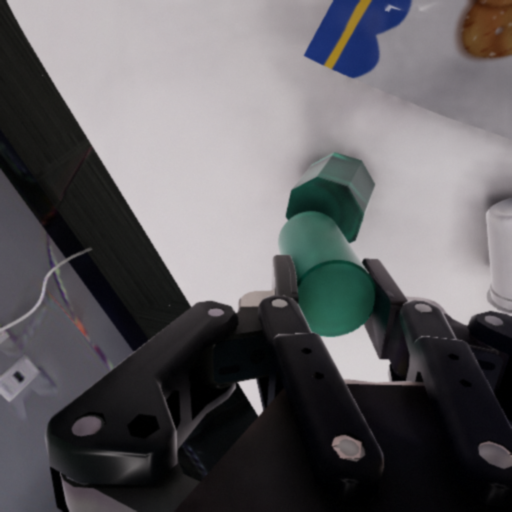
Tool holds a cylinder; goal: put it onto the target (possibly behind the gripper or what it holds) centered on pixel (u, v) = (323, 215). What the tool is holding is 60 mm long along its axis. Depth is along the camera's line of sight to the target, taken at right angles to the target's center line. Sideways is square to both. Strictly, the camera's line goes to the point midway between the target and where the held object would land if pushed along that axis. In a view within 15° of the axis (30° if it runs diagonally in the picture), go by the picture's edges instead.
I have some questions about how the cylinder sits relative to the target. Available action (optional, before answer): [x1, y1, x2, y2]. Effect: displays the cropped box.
[160, 130, 430, 400]
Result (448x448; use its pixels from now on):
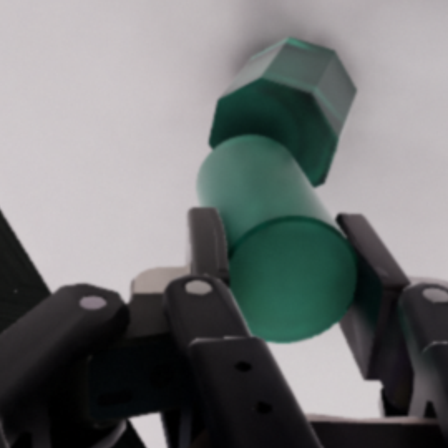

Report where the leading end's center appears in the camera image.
(247, 184)

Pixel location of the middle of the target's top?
(270, 141)

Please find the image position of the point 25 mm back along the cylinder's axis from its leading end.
(261, 214)

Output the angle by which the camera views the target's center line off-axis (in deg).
29

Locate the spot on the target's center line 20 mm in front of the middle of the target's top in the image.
(253, 171)

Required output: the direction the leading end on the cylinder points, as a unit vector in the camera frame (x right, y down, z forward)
[-0.03, -0.34, 0.94]

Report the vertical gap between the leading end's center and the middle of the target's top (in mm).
18.3

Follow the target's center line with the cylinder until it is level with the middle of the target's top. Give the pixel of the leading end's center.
(263, 156)

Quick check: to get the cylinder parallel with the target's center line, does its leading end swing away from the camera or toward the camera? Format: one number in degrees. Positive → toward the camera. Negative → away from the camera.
+21

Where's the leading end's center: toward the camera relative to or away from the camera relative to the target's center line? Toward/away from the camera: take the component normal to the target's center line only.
Away

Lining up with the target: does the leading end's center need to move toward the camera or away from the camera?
Toward

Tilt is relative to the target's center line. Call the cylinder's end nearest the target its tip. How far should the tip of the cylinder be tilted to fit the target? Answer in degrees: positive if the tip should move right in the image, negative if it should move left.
+16°

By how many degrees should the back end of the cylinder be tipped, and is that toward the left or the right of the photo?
16°, toward the left.

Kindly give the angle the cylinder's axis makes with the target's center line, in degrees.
26
